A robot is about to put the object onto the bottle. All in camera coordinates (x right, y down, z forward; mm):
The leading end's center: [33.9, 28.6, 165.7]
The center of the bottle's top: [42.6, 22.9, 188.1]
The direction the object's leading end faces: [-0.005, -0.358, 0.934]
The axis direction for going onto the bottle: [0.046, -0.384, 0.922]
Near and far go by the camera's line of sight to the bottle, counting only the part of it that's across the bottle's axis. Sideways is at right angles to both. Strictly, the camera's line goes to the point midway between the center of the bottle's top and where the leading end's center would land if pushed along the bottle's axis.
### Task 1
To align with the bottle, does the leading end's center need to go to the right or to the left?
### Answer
right
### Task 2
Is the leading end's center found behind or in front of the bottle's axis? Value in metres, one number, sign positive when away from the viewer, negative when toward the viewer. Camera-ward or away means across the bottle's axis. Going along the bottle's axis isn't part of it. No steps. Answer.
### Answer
-0.006
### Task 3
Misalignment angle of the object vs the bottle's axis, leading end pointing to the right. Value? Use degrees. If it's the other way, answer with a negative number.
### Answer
-3.3
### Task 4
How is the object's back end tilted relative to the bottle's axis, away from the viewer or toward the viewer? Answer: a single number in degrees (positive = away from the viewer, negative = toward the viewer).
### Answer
-0.7
